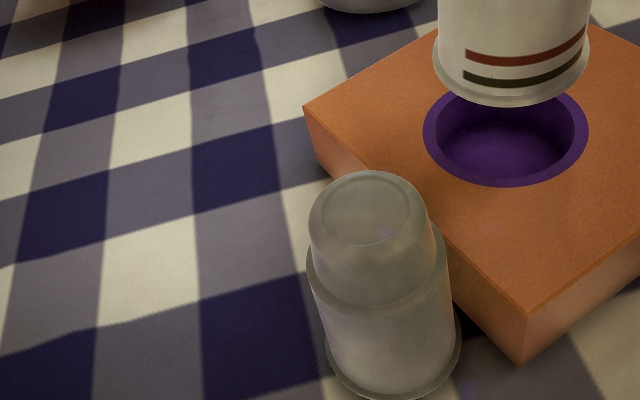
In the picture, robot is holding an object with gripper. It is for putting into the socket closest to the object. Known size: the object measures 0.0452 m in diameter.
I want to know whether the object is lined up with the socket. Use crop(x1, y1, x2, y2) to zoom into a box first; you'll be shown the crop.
crop(310, 0, 640, 330)
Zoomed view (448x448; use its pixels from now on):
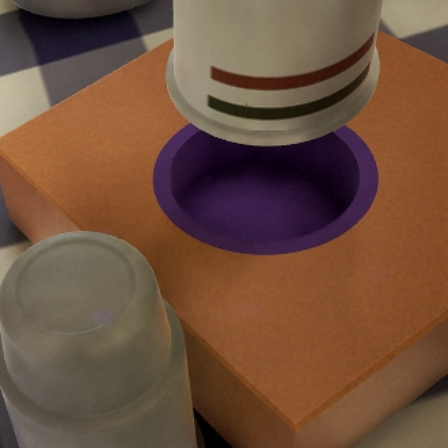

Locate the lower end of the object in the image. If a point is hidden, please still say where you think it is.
(268, 75)

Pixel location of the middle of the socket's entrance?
(261, 172)

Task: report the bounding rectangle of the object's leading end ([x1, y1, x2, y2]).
[166, 9, 377, 149]

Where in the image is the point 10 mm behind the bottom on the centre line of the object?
(271, 39)

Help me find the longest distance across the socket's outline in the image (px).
190 px

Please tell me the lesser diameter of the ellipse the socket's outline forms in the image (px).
128 px

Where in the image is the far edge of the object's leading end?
(272, 9)

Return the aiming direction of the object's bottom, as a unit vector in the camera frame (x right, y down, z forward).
[0.20, 0.56, 0.80]

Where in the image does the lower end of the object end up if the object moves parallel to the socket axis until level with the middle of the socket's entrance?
(262, 174)

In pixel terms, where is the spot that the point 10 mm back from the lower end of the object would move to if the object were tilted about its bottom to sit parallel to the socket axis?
(271, 37)

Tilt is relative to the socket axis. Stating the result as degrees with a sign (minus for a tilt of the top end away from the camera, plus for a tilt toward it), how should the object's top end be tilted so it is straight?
-4.9°

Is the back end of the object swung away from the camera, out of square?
No

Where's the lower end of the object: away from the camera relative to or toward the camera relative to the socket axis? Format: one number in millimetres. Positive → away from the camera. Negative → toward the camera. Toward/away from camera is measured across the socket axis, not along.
-0.6

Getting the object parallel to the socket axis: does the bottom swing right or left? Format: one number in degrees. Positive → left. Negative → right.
-0.7

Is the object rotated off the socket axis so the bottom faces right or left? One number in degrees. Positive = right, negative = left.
-0.7

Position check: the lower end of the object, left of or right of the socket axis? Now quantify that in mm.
right, 0.2 mm
